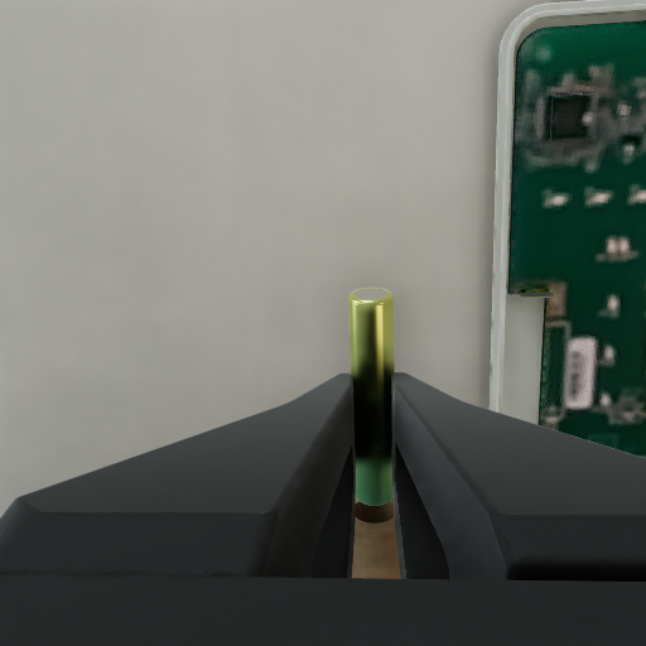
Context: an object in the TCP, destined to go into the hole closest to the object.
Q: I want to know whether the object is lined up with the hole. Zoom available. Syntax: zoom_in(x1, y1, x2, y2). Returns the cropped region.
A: zoom_in(260, 320, 540, 600)
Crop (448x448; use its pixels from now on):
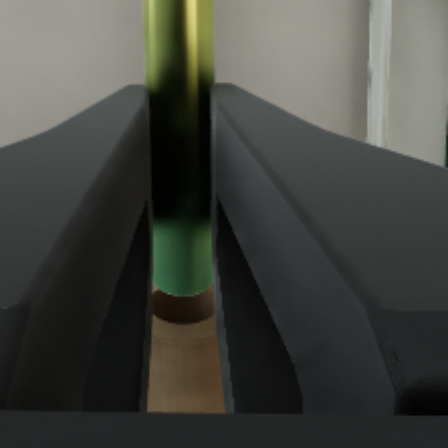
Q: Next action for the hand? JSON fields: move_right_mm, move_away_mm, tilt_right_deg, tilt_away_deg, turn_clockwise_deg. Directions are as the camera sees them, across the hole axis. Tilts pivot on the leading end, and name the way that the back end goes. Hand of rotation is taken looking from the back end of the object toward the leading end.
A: {"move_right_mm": 0.0, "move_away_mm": 5.2, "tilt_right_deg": -1, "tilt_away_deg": 5, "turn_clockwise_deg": 0}
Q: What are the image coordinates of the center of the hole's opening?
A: (183, 303)
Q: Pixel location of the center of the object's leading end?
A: (182, 283)
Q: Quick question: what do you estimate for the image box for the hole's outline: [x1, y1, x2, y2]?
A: [148, 283, 219, 324]
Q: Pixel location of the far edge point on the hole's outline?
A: (182, 283)
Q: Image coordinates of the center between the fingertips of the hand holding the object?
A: (180, 135)
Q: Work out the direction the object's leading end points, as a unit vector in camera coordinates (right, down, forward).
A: [0.04, 0.93, 0.37]
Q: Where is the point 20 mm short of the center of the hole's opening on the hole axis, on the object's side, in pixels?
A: (178, 159)
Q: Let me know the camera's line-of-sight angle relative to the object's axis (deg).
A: 52
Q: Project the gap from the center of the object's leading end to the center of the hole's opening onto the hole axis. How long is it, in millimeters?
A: 6.2 mm
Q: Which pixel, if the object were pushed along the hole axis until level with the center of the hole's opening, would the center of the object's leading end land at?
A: (184, 327)
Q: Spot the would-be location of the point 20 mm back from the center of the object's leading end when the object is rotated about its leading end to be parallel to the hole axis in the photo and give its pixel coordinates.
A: (177, 130)
